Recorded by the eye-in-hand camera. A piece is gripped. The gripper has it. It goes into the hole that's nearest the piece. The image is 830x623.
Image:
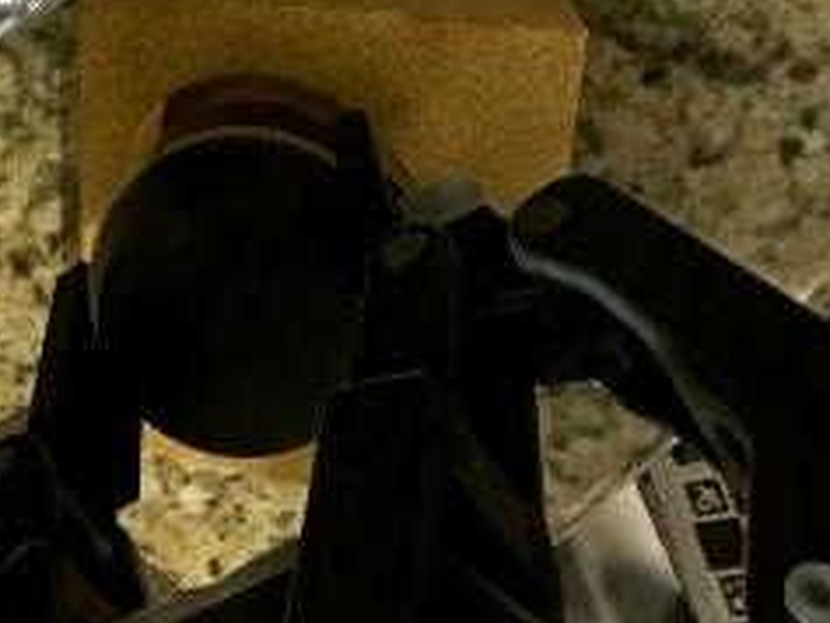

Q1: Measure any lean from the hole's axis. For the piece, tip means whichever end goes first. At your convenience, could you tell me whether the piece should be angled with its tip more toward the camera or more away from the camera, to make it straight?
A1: Toward
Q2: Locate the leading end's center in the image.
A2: (251, 212)
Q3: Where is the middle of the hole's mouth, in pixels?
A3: (255, 201)
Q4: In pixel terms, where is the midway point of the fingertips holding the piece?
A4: (235, 217)
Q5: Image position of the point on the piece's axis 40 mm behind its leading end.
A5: (238, 329)
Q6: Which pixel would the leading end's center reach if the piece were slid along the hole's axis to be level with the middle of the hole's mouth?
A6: (255, 202)
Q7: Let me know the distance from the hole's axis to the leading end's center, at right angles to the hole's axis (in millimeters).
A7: 0 mm
